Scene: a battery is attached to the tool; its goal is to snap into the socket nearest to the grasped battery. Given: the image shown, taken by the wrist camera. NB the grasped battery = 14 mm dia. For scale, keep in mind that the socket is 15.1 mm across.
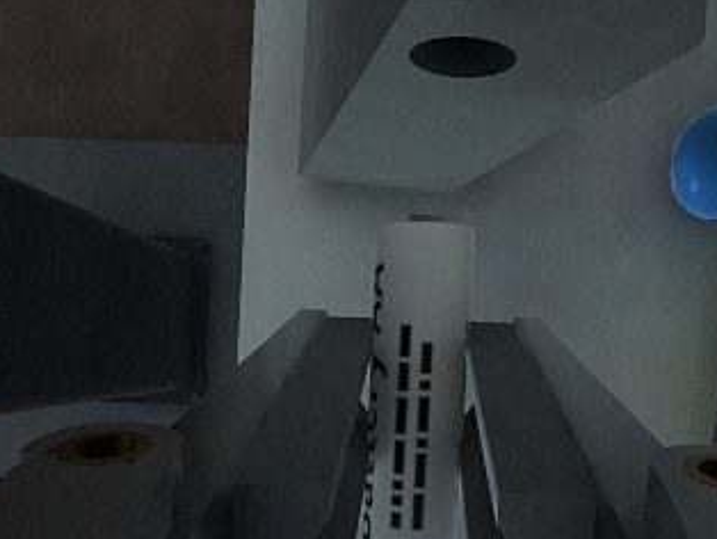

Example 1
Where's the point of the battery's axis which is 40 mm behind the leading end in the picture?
(411,488)
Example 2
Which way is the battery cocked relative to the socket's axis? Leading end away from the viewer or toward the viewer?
toward
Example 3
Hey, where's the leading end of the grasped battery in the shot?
(426,215)
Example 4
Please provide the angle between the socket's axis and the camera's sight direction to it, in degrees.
69.3°
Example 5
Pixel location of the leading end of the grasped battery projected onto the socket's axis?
(454,213)
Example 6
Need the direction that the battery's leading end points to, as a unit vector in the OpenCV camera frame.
[0.05, -0.99, -0.10]
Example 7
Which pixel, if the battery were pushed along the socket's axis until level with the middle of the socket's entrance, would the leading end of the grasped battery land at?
(434,65)
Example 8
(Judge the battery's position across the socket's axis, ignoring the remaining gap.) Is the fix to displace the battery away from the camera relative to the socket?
No
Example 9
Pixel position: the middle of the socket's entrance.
(462,58)
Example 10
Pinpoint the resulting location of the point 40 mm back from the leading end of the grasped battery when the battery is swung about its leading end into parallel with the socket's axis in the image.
(411,494)
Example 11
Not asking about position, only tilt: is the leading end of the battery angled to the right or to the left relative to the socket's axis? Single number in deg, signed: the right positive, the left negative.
0.2
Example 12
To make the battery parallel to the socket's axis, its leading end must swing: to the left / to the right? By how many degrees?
left, 0.2°
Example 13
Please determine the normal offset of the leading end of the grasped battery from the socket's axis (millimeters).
5 mm
